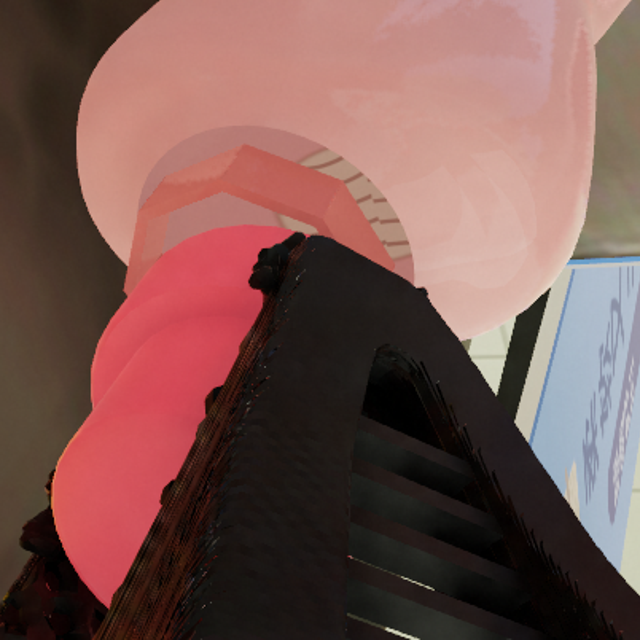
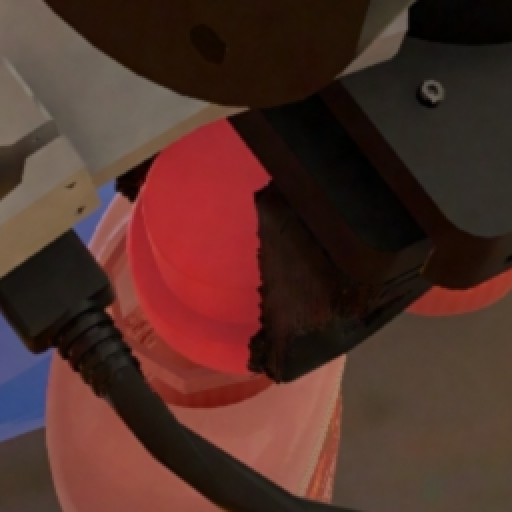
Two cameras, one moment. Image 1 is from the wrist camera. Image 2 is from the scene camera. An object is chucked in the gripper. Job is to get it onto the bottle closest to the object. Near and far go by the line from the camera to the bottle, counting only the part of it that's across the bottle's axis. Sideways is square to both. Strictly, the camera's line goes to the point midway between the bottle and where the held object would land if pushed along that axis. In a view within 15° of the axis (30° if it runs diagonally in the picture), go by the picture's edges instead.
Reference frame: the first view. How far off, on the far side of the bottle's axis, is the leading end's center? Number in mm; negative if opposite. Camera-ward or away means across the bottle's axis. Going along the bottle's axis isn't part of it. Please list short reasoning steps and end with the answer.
The first view: leading end at (277, 372), bottle at (245, 297)
The second view: leading end at (250, 260), bottle at (201, 284)
Let g be the gap along the axis, d the offset away from the first view's camera, and s the offset to the right in the first view
s ≈ 7.0 mm
In the first view it looks 5.1 mm out along the axis: 0.68 g + 0.73 d - 0.03 s = 5.1
In the second view it looks 3.7 mm out along the axis: 0.29 g - 0.63 d + 0.72 s = 3.7
Solving: g = 3.7 mm, d = 3.8 mm
So: 3.8
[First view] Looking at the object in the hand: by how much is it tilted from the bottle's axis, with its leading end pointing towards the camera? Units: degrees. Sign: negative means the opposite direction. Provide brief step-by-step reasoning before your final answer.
If it were straight, the object would be seen about 45° from end-on
It's seen about 40° from end-on
Its tail end leans 45 - 40 = 5° closer to the camera, so its leading end points farther from the camera
So: -5
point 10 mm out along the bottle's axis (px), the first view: (212, 355)
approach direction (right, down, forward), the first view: [0.31, -0.42, 0.85]
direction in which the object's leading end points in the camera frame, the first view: [0.30, -0.33, 0.89]
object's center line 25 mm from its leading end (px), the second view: (237, 202)
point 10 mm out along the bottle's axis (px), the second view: (201, 265)
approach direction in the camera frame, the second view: [0.00, 0.34, 0.94]
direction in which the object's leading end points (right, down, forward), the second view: [0.09, 0.38, 0.92]
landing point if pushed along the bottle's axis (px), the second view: (250, 267)
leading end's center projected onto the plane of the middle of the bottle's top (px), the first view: (288, 350)
